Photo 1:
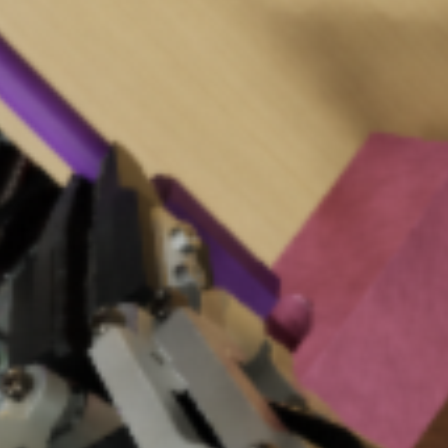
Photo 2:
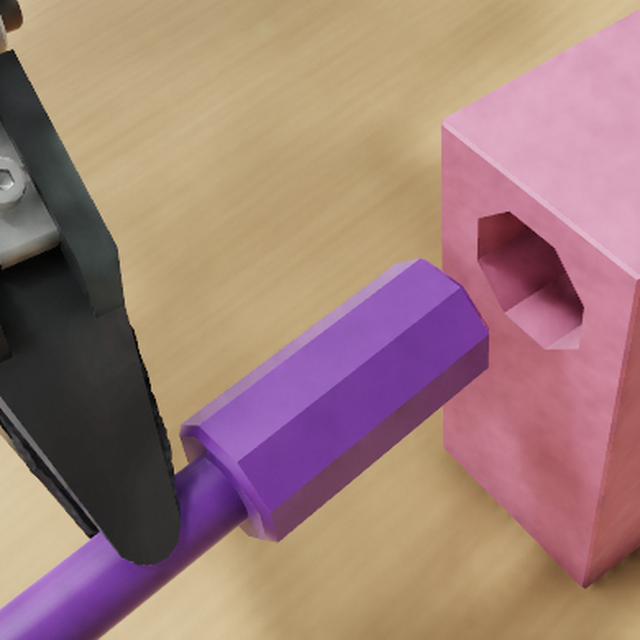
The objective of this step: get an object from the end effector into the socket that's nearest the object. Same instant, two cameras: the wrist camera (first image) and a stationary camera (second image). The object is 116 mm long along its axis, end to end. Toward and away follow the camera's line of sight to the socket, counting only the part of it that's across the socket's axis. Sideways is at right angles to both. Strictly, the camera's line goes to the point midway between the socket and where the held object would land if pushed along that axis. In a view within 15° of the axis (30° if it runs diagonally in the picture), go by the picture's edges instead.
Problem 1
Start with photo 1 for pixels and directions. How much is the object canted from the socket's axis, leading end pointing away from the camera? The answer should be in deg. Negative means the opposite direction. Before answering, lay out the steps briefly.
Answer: Leading end at (252, 308)
50 mm back along its center line: (108, 173)
If it were straight, that would be at (115, 178)
The difference has a component of 9.5 px away from the camera
At about 1.92 px/mm, that's 9.5 / 1.92 = 4.9 mm
Its back end leans asin(4.9 / 50) = 6° that way, so its leading end points toward the camera
So: -6
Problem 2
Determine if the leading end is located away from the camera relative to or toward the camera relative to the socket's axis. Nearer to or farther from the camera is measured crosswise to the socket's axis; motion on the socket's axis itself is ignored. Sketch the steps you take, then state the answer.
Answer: Photo 1: leading end at (252, 308), socket at (275, 331)
Photo 2: leading end at (446, 311), socket at (527, 282)
Let g be the gap along the axis, d the offset away from photo 1's camera, and s the offset to the right in photo 1
s ≈ 0.4 mm
In photo 1 it looks 7.8 mm out along the axis: 0.79 g + 0.61 d = 7.8
In photo 2 it looks -2.8 mm across the axis (down is positive): 0.93 d + 0.36 s = -2.8
Solving: g = 12.3 mm, d = -3.2 mm
So: Toward
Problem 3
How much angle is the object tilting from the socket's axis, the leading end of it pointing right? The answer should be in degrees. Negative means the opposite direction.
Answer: 0
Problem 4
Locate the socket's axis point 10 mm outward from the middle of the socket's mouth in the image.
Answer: (251, 309)
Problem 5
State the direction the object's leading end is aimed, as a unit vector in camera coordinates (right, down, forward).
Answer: [0.66, 0.72, 0.23]
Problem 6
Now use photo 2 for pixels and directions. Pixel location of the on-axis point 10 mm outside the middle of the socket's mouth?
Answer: (473, 317)
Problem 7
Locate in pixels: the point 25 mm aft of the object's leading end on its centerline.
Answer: (311, 417)
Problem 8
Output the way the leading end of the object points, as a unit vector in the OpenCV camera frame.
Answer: [0.73, -0.56, 0.40]
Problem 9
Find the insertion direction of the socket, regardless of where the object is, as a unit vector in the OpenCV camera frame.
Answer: [0.79, -0.49, 0.37]
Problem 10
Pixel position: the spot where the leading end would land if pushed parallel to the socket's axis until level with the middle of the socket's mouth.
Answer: (513, 268)
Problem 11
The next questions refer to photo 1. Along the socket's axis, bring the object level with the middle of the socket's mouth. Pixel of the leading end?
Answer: (282, 335)
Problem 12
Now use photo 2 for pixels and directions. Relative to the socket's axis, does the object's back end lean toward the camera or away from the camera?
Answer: Toward
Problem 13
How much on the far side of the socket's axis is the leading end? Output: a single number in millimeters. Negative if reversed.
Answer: +1.5
